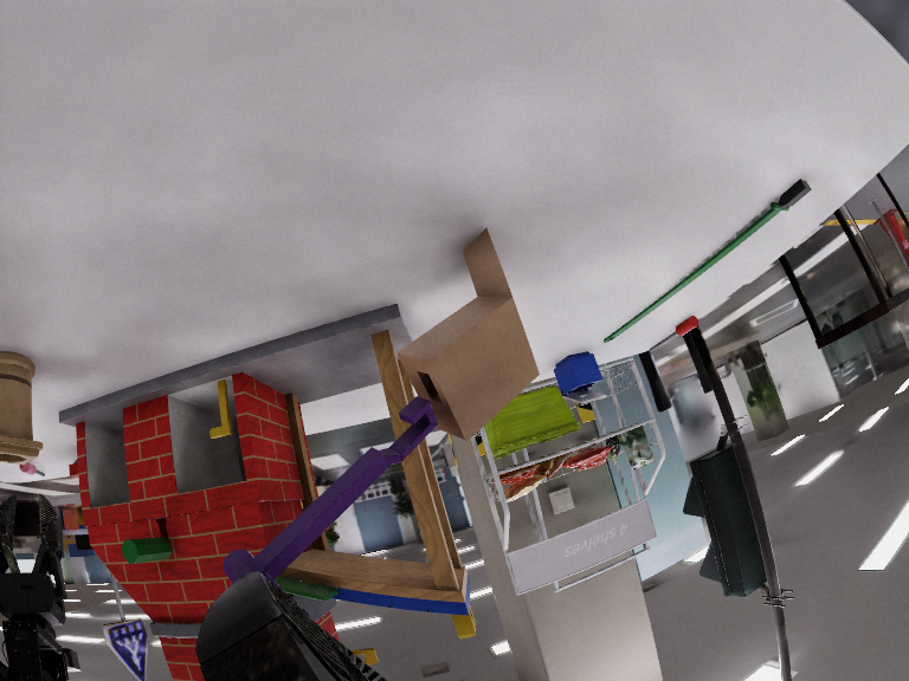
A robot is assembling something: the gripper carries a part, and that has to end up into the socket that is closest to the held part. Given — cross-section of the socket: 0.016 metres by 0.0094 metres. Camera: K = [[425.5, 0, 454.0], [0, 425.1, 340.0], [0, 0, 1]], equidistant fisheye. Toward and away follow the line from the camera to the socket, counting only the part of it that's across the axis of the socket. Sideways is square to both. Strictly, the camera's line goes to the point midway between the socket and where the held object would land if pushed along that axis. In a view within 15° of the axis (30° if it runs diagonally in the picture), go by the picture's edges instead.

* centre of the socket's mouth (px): x=429, y=387
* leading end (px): x=427, y=410
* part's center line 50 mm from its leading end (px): x=347, y=488
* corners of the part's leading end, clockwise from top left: x=416, y=395, x=429, y=400, x=438, y=424, x=425, y=419
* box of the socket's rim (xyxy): [416, 371, 442, 403]
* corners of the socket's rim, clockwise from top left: x=416, y=371, x=428, y=374, x=442, y=403, x=430, y=399
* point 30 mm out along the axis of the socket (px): x=377, y=427
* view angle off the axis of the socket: 67°
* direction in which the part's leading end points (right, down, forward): [0.60, -0.55, 0.59]
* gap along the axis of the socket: 7 mm
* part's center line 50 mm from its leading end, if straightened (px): x=338, y=480
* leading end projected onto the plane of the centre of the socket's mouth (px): x=438, y=401
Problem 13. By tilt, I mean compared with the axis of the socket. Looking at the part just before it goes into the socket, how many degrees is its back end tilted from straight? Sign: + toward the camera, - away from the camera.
+6°
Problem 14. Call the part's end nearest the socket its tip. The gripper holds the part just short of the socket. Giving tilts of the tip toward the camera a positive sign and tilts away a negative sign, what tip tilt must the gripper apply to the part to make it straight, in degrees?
+6°
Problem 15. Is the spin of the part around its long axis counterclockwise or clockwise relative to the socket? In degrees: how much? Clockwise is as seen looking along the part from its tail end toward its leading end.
clockwise, 11°
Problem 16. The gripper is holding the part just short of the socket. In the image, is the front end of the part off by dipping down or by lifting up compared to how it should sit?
up
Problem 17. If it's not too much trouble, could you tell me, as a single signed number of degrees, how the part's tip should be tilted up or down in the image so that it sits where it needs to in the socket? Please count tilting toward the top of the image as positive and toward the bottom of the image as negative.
-5°
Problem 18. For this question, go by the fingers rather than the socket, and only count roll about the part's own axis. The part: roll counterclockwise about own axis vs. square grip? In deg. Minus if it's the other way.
0
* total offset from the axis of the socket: 8 mm
